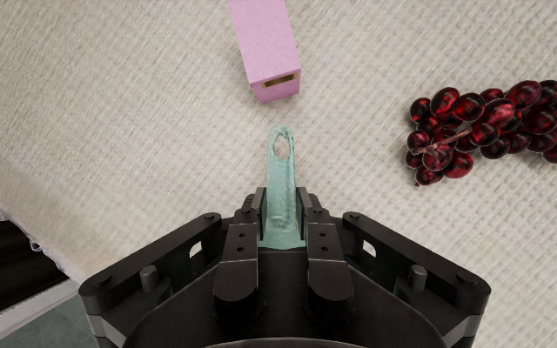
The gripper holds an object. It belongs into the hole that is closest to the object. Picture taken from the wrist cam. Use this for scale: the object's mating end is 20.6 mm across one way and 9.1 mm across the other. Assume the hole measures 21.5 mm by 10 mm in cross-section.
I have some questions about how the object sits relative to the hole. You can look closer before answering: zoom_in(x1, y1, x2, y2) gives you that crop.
zoom_in(230, 40, 410, 220)
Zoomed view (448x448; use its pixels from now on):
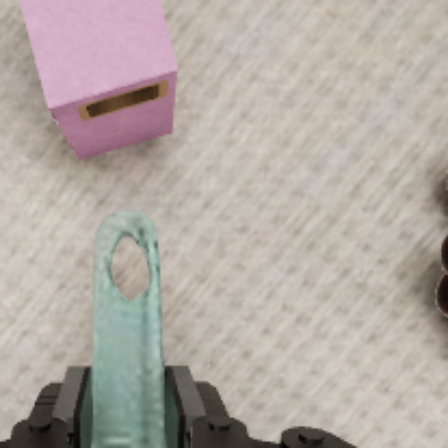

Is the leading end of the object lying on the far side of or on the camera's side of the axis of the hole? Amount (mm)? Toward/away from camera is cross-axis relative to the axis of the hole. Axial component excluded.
Far side, 1.8 mm

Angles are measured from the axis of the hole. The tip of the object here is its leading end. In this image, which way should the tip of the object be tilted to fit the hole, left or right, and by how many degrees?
Left, 14 degrees
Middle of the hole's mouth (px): [123, 101]
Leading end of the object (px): [127, 211]
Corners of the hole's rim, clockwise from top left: [85, 105], [158, 83], [158, 97], [90, 117]
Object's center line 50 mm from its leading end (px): [129, 378]
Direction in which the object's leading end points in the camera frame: [-0.01, -1.00, -0.04]
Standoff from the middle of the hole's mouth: 30.6 mm
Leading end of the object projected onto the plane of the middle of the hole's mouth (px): [100, 110]
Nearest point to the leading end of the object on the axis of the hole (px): [149, 203]
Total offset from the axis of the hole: 7.3 mm
